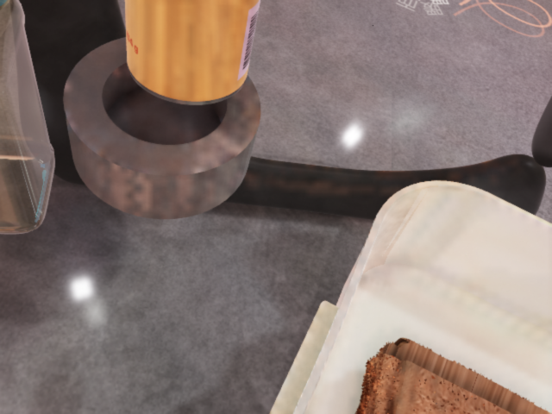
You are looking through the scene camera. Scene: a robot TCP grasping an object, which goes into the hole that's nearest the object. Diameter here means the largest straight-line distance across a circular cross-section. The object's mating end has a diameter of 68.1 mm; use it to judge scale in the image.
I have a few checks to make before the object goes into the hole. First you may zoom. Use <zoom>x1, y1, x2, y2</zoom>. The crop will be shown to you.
<zoom>30, 0, 350, 320</zoom>
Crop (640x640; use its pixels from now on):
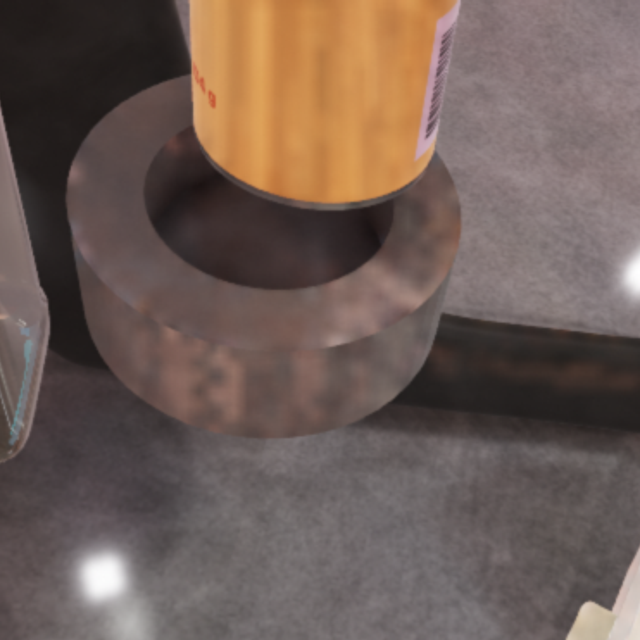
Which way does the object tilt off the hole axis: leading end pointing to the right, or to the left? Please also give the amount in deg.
right, 0.7°
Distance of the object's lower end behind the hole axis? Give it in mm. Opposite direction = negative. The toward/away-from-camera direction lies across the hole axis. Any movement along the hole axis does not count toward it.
9.7
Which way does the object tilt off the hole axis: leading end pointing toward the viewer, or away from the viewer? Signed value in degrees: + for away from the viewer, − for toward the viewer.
-5.0
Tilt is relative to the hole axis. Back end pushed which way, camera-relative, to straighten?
Toward the camera.
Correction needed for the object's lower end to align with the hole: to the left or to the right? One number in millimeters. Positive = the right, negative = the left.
-11.3
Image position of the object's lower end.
(316, 131)
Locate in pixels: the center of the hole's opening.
(272, 195)
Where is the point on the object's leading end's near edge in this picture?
(312, 210)
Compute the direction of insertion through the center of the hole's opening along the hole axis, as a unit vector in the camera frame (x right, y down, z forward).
[-0.20, 0.55, 0.81]
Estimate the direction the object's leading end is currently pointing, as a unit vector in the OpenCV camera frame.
[-0.19, 0.62, 0.76]
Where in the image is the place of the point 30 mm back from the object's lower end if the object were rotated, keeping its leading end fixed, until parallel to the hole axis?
(324, 44)
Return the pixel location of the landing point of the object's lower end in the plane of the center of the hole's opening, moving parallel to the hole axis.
(312, 175)
